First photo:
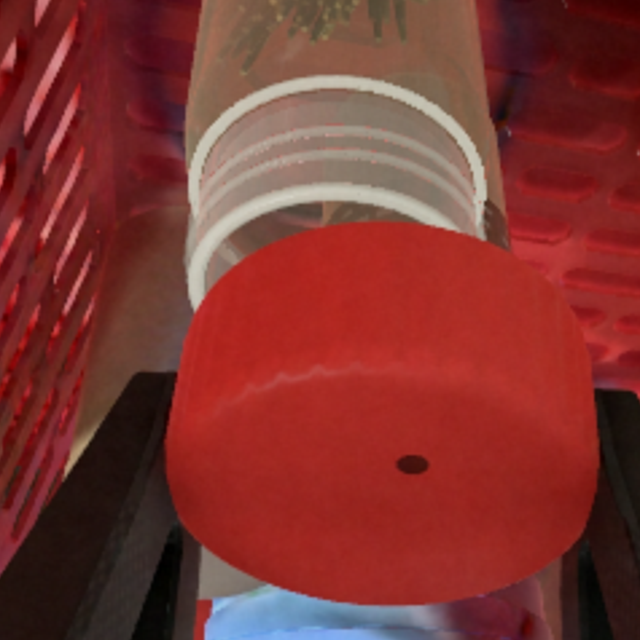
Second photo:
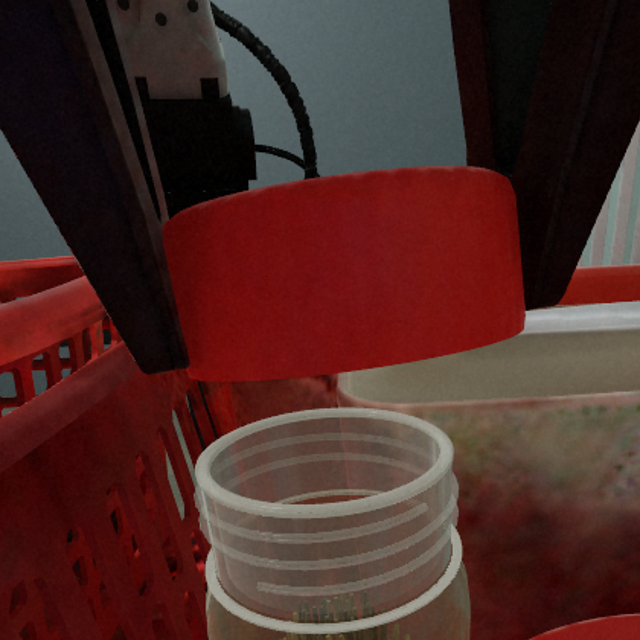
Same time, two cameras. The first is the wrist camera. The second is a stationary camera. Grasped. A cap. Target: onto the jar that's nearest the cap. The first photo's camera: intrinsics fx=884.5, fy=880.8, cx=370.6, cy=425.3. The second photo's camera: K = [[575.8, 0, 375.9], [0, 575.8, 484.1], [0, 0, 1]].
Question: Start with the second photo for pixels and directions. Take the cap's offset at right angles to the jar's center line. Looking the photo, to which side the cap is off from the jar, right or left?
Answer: Right
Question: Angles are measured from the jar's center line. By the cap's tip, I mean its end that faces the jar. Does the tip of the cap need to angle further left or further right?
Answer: Further left
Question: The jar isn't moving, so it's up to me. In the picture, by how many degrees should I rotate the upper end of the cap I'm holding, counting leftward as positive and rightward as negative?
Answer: -4.3°
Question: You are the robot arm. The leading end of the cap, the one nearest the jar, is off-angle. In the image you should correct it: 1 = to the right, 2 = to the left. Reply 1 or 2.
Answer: 2
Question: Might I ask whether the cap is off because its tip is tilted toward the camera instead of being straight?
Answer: Yes
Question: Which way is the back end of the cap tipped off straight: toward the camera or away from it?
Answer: The back end is tipped away from the camera.
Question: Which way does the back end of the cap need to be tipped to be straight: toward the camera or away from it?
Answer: The back end needs to be tipped toward the camera.
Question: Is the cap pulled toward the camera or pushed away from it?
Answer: pushed
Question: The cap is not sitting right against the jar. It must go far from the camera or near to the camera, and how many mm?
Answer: Near to the camera, by 2.7 mm.
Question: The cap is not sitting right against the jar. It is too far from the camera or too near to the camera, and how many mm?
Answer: Too far from the camera, by 2.7 mm.
